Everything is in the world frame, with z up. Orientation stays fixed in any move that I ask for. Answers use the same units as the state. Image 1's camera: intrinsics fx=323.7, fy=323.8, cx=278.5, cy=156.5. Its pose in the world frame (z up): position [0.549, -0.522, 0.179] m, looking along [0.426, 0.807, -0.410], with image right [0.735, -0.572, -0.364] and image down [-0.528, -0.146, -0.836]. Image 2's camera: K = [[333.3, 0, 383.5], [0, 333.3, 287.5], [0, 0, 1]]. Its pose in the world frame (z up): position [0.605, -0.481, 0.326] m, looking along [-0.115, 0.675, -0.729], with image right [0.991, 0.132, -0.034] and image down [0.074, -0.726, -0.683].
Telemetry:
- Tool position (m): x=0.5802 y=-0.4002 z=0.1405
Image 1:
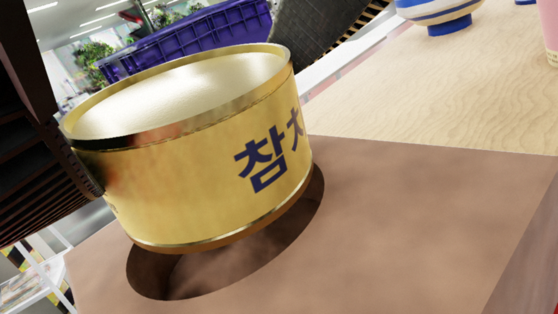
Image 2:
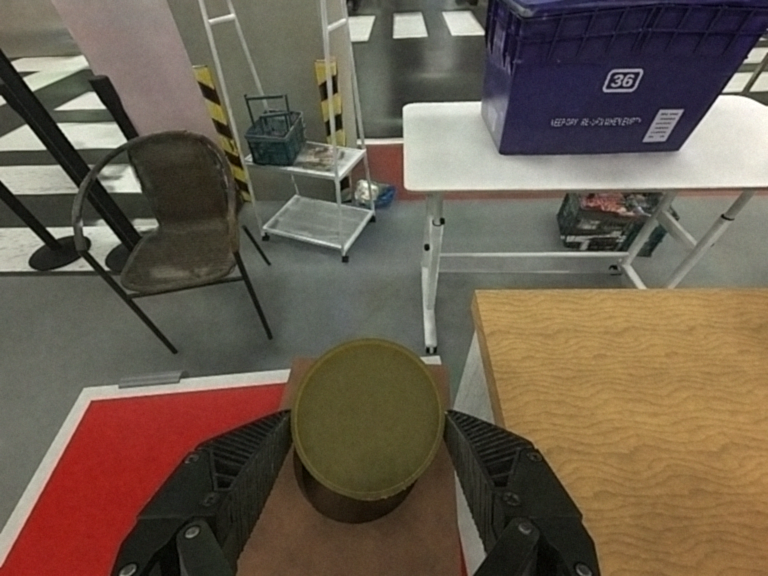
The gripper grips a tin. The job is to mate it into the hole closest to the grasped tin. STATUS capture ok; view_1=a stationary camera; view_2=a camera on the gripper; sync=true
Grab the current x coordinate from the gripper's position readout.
0.5802 m
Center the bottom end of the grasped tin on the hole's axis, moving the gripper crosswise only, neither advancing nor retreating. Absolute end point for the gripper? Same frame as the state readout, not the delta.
x=0.5737 y=-0.4100 z=0.1405
